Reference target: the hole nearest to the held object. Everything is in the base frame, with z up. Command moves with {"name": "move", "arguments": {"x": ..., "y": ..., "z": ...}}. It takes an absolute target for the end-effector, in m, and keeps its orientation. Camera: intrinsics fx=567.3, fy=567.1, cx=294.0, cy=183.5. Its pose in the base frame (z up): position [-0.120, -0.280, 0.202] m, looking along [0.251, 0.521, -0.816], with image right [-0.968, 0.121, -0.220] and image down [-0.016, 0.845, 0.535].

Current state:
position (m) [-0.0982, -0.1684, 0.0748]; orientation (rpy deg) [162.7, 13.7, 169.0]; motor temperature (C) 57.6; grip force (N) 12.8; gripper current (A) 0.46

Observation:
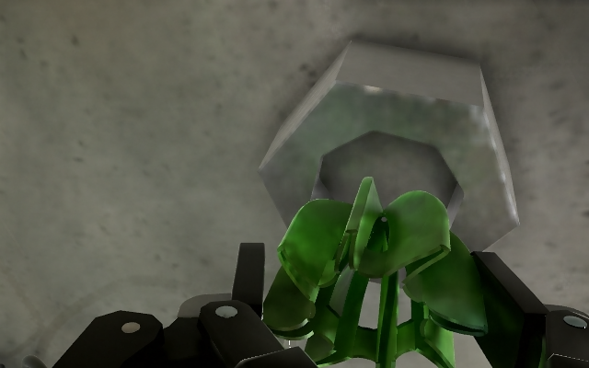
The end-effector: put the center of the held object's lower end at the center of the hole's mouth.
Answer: {"name": "move", "arguments": {"x": -0.0976, "y": -0.1710, "z": 0.0662}}
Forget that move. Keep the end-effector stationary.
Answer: {"name": "move", "arguments": {"x": -0.0982, "y": -0.1684, "z": 0.0748}}
